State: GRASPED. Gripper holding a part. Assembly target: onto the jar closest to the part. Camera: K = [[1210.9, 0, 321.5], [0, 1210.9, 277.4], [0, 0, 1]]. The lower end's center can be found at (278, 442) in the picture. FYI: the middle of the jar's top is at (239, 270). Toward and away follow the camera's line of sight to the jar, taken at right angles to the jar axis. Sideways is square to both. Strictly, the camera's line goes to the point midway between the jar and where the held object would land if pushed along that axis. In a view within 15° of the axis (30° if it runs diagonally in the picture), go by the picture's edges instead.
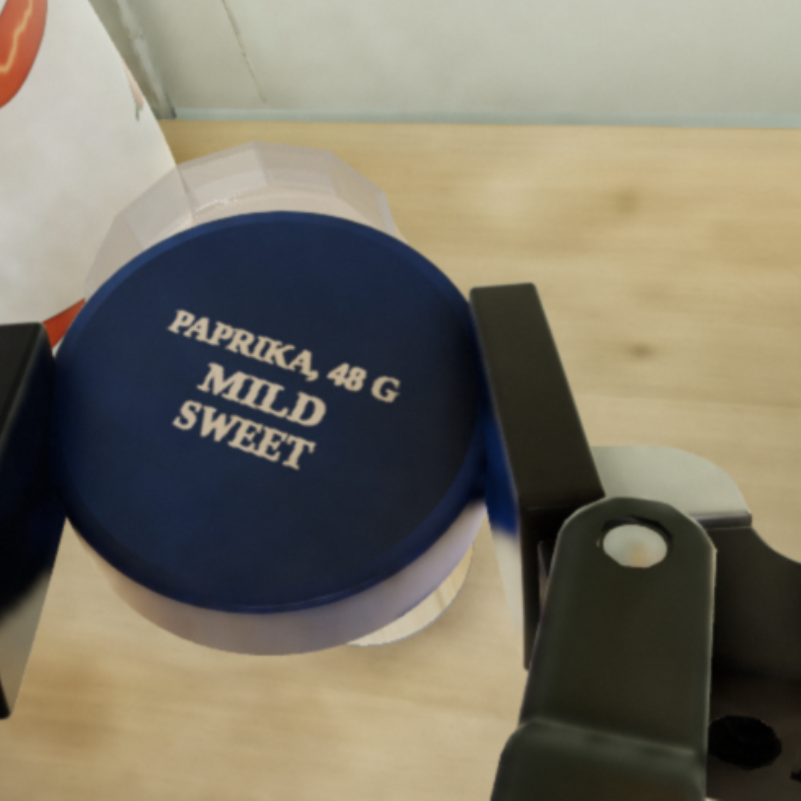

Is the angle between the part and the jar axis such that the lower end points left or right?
left
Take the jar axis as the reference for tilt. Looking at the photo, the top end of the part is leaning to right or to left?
right
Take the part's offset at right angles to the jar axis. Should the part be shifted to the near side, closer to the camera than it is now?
No
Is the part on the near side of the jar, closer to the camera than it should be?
Yes
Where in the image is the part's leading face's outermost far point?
(198, 285)
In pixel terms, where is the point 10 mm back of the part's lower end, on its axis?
(268, 401)
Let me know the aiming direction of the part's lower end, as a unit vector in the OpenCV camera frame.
[0.09, 0.57, 0.82]
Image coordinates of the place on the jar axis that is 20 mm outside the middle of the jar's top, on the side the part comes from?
(194, 180)
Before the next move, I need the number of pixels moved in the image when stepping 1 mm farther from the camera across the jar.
6.0
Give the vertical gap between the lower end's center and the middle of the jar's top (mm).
4.6 mm
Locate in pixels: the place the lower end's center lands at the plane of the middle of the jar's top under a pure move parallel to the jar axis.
(288, 458)
